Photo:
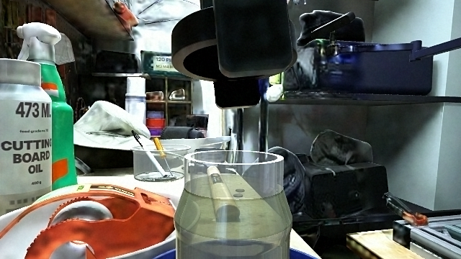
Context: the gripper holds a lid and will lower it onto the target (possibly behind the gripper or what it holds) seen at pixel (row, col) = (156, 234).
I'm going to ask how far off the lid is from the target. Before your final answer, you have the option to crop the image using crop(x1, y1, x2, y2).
crop(140, 10, 320, 190)
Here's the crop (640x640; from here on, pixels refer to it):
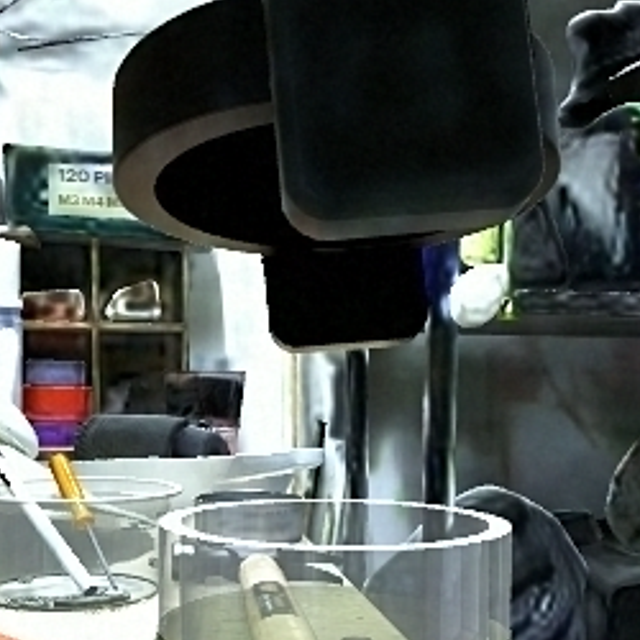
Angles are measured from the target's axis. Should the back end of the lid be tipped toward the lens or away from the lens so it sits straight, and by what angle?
Toward the lens, 9°
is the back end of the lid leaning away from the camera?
yes
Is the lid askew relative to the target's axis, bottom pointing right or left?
Right
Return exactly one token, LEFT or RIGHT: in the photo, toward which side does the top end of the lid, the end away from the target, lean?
LEFT
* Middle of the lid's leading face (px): [336, 194]
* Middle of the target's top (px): [335, 520]
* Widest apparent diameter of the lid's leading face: 448 px
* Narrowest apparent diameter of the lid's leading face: 162 px
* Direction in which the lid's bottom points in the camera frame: [0.03, 0.99, -0.12]
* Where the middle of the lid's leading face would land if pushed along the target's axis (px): [331, 520]
